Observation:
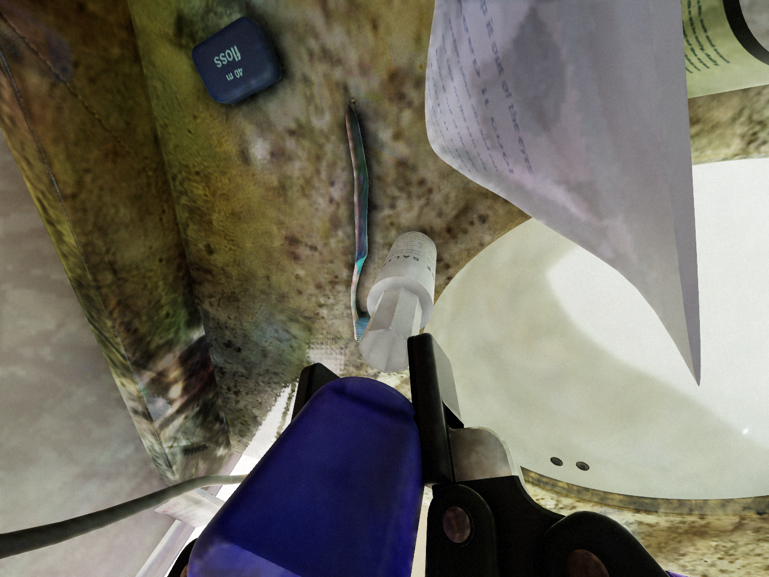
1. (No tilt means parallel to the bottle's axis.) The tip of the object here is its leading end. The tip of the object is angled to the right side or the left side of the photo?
It is angled to the right side.

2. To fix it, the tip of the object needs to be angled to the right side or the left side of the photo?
It needs to be angled to the left side.

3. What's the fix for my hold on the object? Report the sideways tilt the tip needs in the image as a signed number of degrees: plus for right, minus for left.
-6.7°

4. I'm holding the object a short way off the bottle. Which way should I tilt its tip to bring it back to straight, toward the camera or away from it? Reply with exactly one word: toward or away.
toward

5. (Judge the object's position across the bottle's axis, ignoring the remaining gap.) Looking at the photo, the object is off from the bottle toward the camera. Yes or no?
Yes

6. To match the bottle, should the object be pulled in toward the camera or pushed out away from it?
Pushed out
